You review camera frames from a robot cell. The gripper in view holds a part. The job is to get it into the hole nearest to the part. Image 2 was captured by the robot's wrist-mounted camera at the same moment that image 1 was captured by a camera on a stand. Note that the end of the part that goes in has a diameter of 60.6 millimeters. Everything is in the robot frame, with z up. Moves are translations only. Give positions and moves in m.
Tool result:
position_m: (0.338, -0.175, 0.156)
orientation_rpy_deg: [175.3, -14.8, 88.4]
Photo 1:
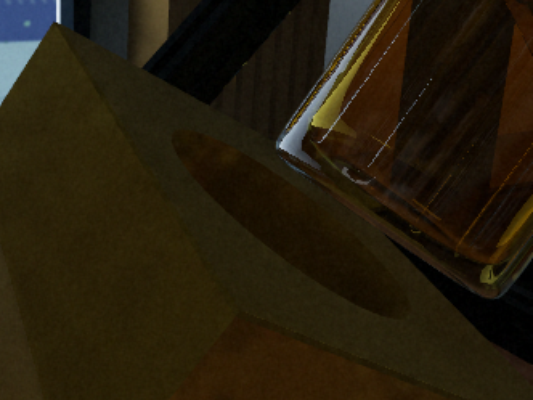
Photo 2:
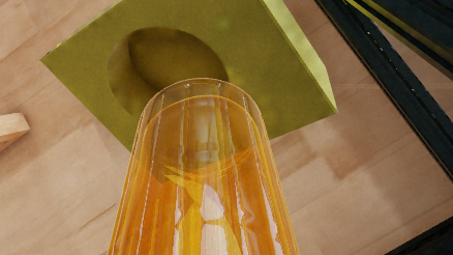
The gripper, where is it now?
(0.338, -0.175, 0.156)
